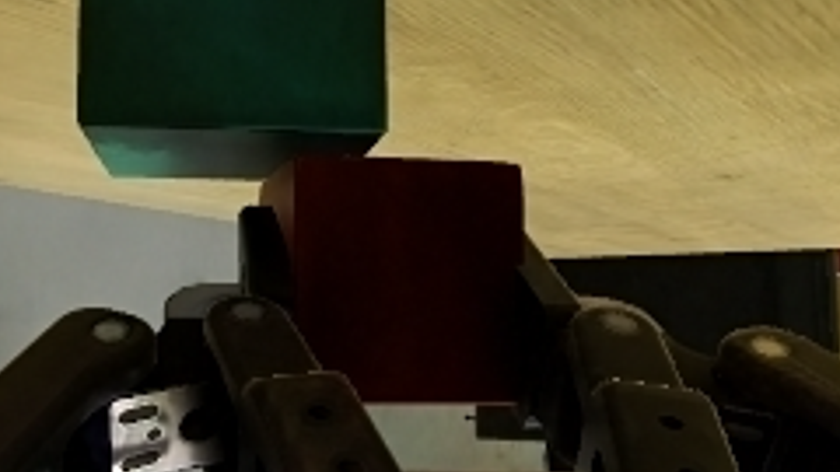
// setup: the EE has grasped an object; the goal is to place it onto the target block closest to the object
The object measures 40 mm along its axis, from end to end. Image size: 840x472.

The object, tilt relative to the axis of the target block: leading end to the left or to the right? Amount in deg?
0°
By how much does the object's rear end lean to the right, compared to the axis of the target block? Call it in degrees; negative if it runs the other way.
0
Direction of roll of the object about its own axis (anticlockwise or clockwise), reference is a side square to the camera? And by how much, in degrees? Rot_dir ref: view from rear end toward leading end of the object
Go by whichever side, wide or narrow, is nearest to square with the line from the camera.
clockwise, 16°
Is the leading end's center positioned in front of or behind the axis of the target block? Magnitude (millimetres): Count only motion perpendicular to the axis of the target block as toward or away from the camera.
Can't tell exactly from this view: somewhere between 5.0 mm in front and 10.0 mm behind. I'd look again from closer, or from another side.
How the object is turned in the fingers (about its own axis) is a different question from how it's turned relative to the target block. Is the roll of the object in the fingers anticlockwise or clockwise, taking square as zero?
clockwise
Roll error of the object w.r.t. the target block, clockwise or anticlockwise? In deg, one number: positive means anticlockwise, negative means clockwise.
-5
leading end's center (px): (377,174)
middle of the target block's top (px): (229,159)
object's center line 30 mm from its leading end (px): (378,339)
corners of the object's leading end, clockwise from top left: (257,185), (293,151), (524,160), (442,191)
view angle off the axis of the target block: 80°
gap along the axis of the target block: 2.9 mm
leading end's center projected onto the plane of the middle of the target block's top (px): (377,158)
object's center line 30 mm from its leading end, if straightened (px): (378,340)
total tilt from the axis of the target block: 1°
